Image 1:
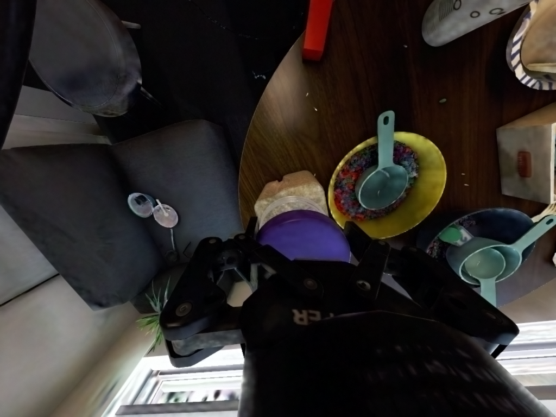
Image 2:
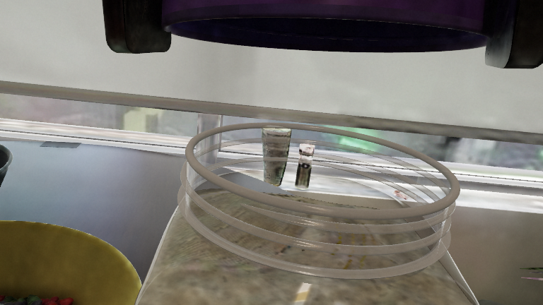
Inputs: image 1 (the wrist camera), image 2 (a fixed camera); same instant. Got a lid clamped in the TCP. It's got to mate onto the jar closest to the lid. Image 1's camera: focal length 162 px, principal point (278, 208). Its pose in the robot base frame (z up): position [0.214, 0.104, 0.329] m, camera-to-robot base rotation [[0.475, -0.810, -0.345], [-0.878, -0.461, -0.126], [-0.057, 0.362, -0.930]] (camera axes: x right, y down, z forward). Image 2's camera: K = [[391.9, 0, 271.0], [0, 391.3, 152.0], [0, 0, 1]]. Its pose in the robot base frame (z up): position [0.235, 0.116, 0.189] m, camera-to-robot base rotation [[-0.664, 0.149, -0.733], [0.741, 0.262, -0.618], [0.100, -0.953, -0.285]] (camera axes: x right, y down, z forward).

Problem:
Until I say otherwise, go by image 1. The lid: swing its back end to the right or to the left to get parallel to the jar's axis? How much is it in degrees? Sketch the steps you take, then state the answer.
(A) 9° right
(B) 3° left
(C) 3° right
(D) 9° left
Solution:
Leading end at (298, 251)
10 mm back along its center line: (300, 258)
If it were straight, that would be at (299, 257)
The difference has a component of 0.6 px to the right
At about 1.04 px/mm, that's 0.6 / 1.04 = 0.6 mm
Its back end leans asin(0.6 / 10) = 3° that way, so its leading end points to the left
=> B
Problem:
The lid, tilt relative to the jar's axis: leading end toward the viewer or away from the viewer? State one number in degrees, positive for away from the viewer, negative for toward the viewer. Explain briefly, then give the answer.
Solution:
Leading end at (298, 251)
10 mm back along its center line: (300, 258)
If it were straight, that would be at (299, 257)
The difference has a component of 0.7 px away from the viewer
At about 0.85 px/mm, that's 0.7 / 0.85 = 0.8 mm
Its back end leans asin(0.8 / 10) = 5° that way, so its leading end points toward the viewer
=> -5
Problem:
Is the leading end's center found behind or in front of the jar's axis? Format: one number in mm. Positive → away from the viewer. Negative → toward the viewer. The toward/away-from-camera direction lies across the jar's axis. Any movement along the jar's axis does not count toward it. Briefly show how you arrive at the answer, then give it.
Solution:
Image 1: leading end at (298, 251), jar at (294, 234)
Image 2: leading end at (320, 41), jar at (317, 153)
Let g be the gap along the axis, d the offset away from image 1's camera, and s the offset to the right in image 1
s ≈ 3.8 mm
In image 1 it looks 17.0 mm out along the axis: 0.51 g + 0.86 d - 0.02 s = 17.0
In image 2 it looks 34.1 mm out along the axis: 0.96 g + 0.27 d - 0.01 s = 34.1
Solving: g = 36.0 mm, d = -1.5 mm
=> -1.5
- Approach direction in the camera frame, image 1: [0.06, -0.36, 0.93]
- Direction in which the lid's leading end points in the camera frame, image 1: [-0.01, -0.44, 0.90]
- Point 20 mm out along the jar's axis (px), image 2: (326, 93)
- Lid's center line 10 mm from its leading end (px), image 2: (323, 6)
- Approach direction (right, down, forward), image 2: [-0.10, 0.95, 0.28]
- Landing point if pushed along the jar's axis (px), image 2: (306, 152)
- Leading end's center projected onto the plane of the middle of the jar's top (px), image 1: (297, 233)
